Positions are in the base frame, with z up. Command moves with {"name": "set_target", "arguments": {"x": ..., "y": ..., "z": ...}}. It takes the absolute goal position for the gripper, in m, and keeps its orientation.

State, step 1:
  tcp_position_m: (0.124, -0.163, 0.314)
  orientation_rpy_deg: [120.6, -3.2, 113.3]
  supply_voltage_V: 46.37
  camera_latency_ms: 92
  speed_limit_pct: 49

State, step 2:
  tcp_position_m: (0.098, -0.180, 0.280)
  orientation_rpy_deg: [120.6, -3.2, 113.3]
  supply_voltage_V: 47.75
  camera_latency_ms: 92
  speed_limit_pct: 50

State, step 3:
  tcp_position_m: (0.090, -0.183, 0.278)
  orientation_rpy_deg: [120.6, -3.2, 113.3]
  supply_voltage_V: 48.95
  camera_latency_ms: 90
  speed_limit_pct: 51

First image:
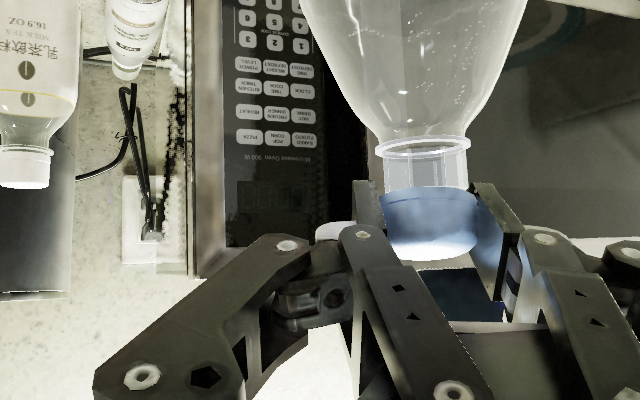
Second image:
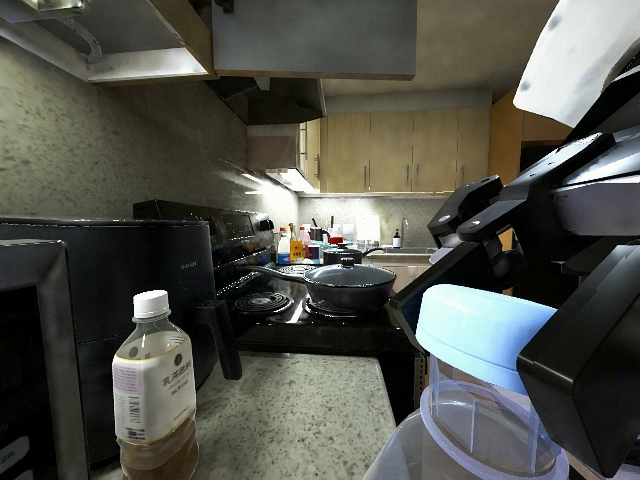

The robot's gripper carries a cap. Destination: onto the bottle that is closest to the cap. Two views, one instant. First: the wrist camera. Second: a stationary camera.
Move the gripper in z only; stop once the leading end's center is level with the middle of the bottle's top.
{"name": "set_target", "arguments": {"x": 0.090, "y": -0.183, "z": 0.275}}
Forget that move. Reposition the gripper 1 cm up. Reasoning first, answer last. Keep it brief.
Now at (0.090, -0.183, 0.278)
Move by (0.000, 0.000, 0.010)
x: 0.090 + 0.000 = 0.090
y: -0.183 + 0.000 = -0.183
z: 0.278 + 0.010 = 0.288
=> {"name": "set_target", "arguments": {"x": 0.090, "y": -0.183, "z": 0.288}}
